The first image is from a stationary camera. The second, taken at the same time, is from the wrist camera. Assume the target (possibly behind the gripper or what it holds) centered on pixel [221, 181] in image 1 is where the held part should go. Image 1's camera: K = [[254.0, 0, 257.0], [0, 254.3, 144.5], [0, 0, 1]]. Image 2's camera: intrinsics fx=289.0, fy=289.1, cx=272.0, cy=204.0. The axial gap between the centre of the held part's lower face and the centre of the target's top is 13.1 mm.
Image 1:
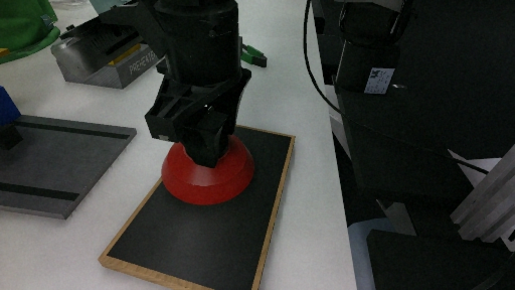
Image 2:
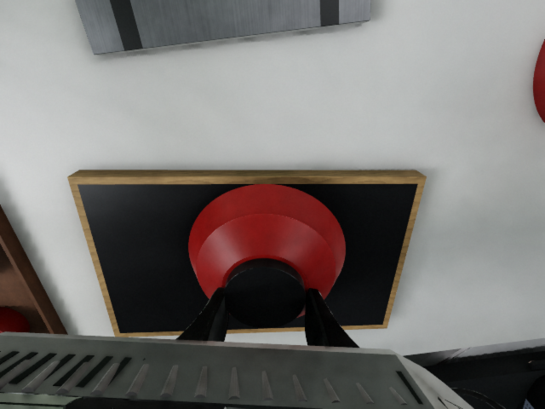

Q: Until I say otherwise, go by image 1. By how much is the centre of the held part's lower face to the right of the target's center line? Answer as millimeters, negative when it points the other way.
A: -12.8
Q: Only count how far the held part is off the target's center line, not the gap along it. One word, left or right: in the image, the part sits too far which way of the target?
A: left
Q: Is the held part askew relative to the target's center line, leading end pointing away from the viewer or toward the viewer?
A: Away
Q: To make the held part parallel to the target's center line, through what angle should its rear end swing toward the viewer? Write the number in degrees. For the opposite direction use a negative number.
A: -5
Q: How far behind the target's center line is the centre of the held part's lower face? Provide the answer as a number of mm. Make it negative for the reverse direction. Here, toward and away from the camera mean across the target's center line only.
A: 15.5
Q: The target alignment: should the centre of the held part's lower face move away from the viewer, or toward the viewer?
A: Toward
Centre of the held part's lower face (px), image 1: (209, 165)
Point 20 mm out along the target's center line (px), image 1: (220, 169)
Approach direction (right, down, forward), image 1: [-0.05, 0.77, 0.64]
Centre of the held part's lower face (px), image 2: (266, 255)
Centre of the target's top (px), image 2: (254, 265)
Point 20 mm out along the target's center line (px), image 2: (254, 283)
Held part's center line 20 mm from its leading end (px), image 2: (265, 275)
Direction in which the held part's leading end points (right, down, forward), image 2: [0.02, -0.46, 0.89]
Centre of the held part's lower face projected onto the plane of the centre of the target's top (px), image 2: (266, 244)
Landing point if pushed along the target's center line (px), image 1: (209, 173)
